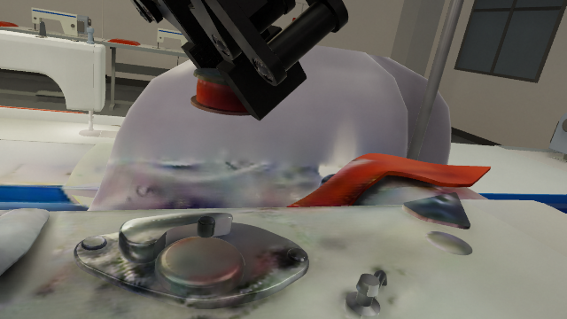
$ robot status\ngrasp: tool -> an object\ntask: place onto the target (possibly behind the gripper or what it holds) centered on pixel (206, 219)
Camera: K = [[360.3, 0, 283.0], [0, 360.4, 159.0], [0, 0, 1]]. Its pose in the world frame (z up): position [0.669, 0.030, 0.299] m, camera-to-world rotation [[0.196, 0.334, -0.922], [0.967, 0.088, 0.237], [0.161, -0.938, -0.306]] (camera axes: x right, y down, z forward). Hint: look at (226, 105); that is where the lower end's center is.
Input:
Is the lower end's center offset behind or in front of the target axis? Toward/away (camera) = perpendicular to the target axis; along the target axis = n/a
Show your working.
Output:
Lower end at (226, 105), target at (206, 219)
Gap along the axis ≈ 34.9 mm
Pushed straight on, it lands at (214, 207)
Its miss has a component of 12.3 px away from the viewer
Scale that way ≈ 1.45 px/mm
Offset = 12.3 / 1.45 = 8.5 mm
Answer: behind
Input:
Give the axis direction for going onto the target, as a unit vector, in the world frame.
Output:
[0.00, 0.00, -1.00]
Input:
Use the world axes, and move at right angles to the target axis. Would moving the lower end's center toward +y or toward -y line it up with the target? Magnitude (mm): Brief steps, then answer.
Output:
Move to the right ≈ -2.1 mm, along [0.06, 1.00, 0.00]
Move away from the viewer ≈ -8.4 mm, along [-1.00, 0.06, 0.00]
y: -2.1 × 1.0 + -8.4 × 0.06 = -2.6 mm
Answer: -y, 2.6 mm
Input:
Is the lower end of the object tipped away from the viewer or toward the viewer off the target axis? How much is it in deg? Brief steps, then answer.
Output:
If it were straight, the object would be seen about 79° from end-on
It's seen about 75° from end-on
Its back end leans 79 - 75 = 4° toward the viewer, so its lower end points away from the viewer
Answer: away, 4°
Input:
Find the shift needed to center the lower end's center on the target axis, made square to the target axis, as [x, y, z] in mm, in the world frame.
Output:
[8.3, -2.6, 0.0]
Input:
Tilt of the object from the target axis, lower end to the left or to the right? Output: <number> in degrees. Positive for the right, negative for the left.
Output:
1
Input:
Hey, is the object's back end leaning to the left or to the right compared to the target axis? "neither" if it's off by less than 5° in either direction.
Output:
neither
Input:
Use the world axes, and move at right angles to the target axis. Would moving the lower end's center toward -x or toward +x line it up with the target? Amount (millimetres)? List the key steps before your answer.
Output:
Move to the right ≈ -2.1 mm, along [0.06, 1.00, 0.00]
Move away from the viewer ≈ -8.4 mm, along [-1.00, 0.06, 0.00]
x: -2.1 × 0.06 + -8.4 × -1.0 = 8.3 mm
Answer: +x, 8.3 mm
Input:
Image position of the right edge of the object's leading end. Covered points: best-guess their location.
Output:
(261, 109)
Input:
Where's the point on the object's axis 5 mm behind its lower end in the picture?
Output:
(227, 89)
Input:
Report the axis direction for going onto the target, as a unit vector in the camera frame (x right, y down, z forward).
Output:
[-0.16, 0.94, 0.31]
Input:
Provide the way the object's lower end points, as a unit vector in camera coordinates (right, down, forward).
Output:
[-0.15, 0.91, 0.38]
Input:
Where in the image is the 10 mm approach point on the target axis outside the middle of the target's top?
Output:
(209, 190)
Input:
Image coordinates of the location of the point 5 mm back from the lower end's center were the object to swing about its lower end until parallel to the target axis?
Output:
(228, 89)
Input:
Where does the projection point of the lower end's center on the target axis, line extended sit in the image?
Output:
(218, 110)
